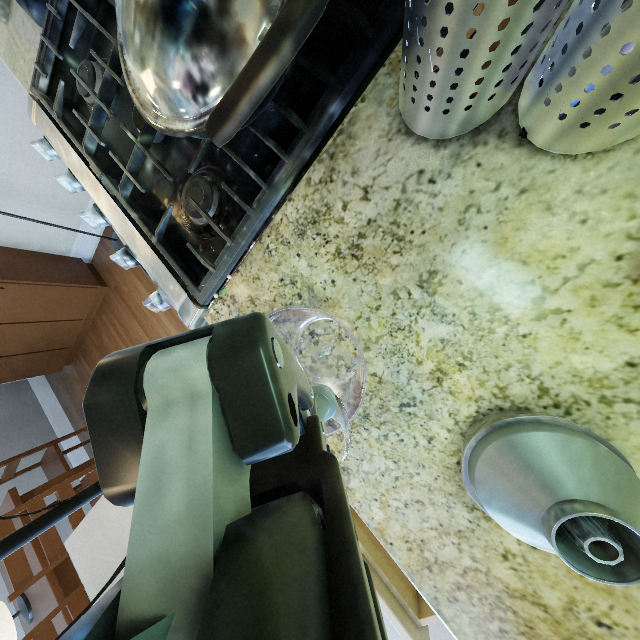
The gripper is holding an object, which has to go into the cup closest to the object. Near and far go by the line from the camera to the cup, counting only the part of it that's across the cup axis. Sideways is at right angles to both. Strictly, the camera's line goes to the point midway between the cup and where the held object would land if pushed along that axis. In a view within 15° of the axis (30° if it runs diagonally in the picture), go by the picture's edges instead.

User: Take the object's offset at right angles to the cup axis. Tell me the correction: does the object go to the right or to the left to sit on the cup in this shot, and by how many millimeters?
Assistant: To the left, 33 millimeters

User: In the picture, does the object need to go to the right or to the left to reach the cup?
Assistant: It needs to go to the left.

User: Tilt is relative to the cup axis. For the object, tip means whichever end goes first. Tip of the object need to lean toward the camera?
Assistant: Yes

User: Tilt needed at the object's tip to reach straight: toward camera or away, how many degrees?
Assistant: Toward, 6.7°

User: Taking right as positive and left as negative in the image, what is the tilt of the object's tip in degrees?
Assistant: -3.7°

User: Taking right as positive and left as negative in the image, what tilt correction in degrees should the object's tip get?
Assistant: 3.7°

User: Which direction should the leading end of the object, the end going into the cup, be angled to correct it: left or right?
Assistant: right
